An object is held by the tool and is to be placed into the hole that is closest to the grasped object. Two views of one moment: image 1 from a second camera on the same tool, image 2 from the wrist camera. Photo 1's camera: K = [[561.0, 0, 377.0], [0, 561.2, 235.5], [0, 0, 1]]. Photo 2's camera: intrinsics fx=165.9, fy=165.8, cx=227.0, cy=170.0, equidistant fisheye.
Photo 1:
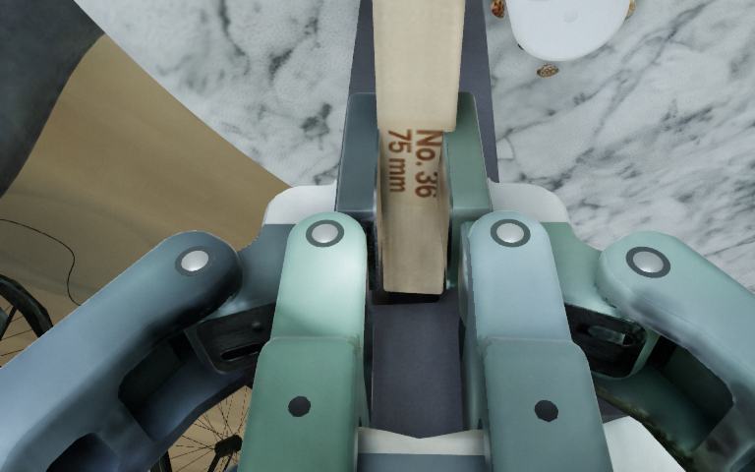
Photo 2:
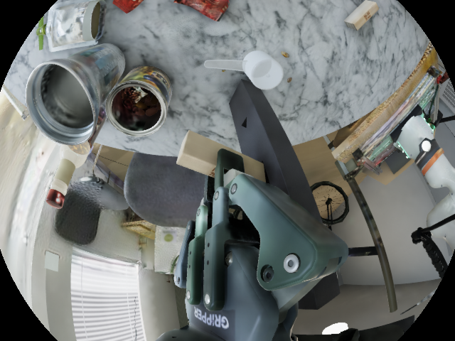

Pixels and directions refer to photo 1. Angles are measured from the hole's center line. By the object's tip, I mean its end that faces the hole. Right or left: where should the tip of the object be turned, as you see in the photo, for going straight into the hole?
right
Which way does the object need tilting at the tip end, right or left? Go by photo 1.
Right
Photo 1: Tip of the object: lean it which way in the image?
Right
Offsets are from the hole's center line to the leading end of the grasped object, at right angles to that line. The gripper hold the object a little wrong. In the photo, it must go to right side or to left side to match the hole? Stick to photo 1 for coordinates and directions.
Left side
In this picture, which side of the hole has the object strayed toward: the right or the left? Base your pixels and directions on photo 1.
It has strayed toward the right.
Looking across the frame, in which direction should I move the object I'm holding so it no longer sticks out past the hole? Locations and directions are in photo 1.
To the left.
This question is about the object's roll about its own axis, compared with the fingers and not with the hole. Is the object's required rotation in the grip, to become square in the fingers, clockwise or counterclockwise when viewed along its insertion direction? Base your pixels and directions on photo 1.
Counterclockwise
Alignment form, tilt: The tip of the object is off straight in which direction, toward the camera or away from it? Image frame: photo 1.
The tip is off straight by 7° toward the camera.
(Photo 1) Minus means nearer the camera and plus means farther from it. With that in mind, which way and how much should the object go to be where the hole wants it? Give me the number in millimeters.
+3.7 mm
